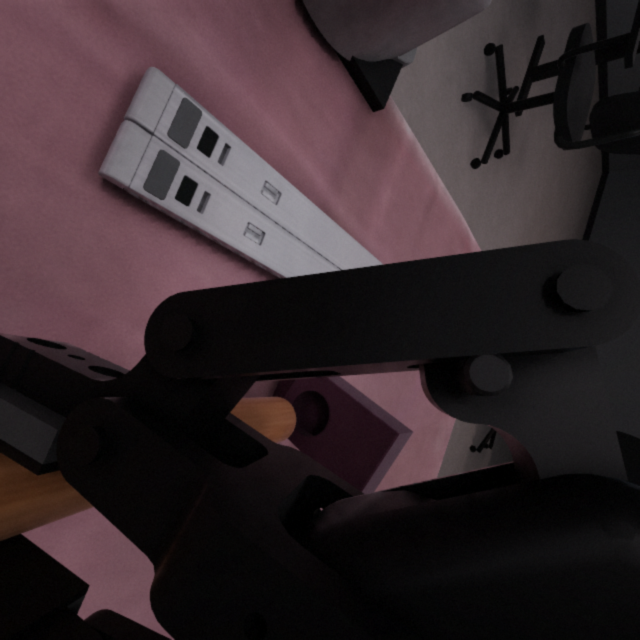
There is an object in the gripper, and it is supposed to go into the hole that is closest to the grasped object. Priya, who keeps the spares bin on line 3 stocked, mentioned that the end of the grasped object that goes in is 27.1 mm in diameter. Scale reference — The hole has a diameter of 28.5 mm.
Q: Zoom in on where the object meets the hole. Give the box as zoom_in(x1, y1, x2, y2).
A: zoom_in(200, 340, 370, 510)
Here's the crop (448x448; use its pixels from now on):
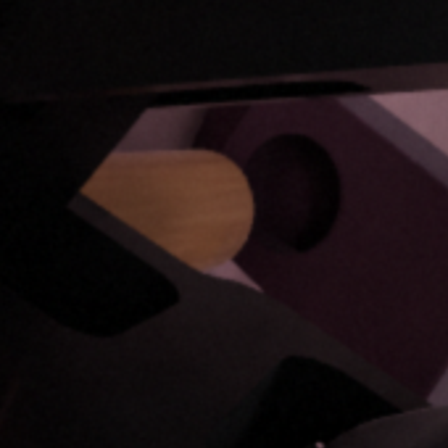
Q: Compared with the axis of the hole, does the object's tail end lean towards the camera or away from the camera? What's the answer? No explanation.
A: towards
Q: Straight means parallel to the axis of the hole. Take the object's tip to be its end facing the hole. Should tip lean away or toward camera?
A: toward
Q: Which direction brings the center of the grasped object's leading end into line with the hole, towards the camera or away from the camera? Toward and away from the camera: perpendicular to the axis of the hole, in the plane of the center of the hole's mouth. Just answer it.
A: towards
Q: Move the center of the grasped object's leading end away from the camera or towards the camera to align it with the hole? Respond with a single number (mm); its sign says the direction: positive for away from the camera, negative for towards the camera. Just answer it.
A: -14.3
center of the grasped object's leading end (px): [201, 208]
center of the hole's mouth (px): [288, 192]
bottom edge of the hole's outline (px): [286, 254]
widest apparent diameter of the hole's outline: 121 px
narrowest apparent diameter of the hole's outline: 102 px
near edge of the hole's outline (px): [340, 193]
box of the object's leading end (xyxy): [149, 150, 255, 268]
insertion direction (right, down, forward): [0.46, 0.25, 0.85]
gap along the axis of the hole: 15.8 mm
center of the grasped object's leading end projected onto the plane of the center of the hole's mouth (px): [237, 208]
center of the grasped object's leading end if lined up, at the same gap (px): [254, 191]
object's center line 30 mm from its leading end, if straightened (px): [118, 208]
